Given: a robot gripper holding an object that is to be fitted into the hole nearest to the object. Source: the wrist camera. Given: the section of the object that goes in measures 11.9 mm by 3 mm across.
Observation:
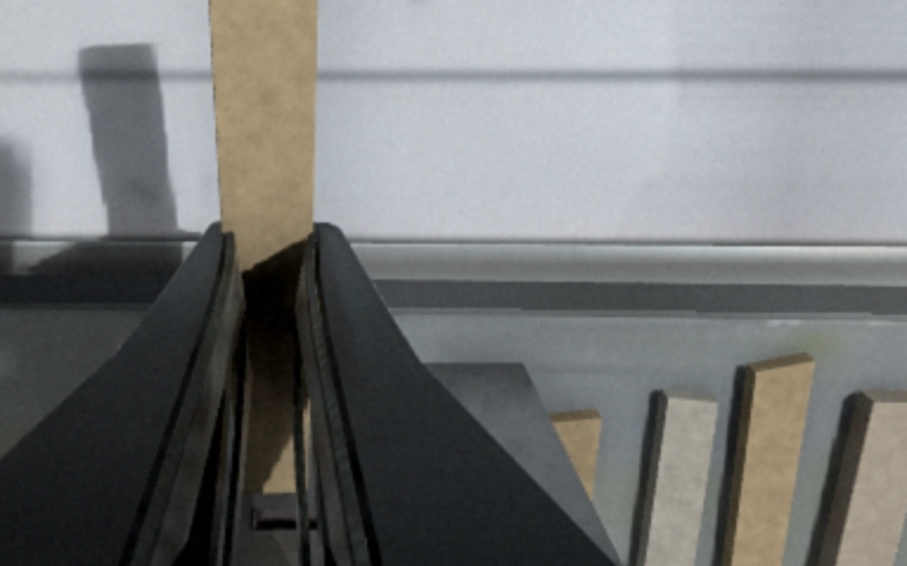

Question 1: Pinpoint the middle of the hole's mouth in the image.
x=293, y=519
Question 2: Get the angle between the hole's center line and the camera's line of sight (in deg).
43°
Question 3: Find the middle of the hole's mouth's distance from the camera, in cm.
13.1 cm
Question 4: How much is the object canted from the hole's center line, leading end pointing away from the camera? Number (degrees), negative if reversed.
7
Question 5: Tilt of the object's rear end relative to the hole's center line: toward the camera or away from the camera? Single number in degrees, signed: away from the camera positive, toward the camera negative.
-7
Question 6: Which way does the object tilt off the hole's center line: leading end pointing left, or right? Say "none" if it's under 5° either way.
none
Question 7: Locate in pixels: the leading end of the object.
x=272, y=487
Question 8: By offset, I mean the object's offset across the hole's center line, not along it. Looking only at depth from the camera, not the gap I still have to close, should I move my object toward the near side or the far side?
Toward the near side.
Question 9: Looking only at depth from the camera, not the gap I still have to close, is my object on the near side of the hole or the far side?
It's on the far side.
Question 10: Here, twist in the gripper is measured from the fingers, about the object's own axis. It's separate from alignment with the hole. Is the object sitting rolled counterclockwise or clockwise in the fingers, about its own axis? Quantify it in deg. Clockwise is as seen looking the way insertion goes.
clockwise, 1°
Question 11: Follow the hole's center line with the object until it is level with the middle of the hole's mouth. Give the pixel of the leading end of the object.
x=272, y=500
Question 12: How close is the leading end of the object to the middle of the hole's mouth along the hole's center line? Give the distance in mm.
2.6 mm
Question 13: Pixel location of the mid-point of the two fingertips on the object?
x=267, y=261
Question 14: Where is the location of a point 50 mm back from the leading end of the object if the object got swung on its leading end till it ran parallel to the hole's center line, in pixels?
x=264, y=202
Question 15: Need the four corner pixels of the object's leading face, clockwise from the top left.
x=237, y=478, x=307, y=479, x=307, y=496, x=236, y=495
